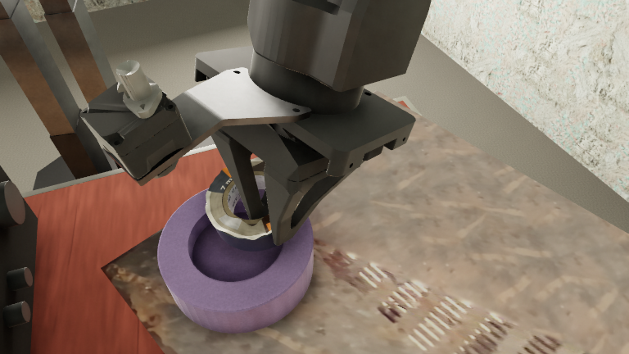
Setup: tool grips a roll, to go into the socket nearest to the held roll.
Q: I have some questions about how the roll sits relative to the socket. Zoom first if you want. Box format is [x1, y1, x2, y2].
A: [80, 94, 340, 354]
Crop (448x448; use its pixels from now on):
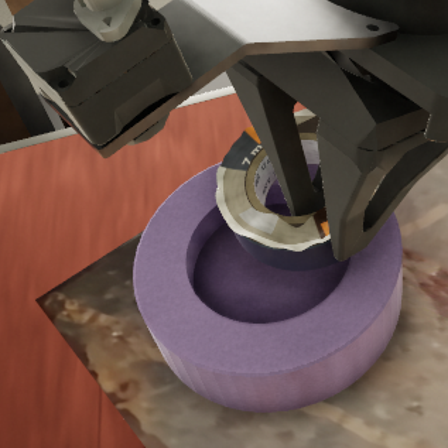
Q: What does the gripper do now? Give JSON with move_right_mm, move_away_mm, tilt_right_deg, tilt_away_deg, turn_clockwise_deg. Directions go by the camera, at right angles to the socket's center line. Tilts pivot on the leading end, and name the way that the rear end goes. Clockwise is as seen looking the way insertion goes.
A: {"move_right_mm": -17.9, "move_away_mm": -14.7, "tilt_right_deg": 6, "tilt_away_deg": 5, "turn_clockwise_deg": 0}
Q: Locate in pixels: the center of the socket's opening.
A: (269, 248)
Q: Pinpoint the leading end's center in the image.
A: (307, 200)
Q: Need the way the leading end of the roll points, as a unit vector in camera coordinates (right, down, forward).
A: [0.07, 0.57, 0.82]
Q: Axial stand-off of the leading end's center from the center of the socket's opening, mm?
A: 5.9 mm
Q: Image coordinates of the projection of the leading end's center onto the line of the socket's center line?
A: (267, 240)
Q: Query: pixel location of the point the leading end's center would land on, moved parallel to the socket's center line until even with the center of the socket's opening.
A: (309, 209)
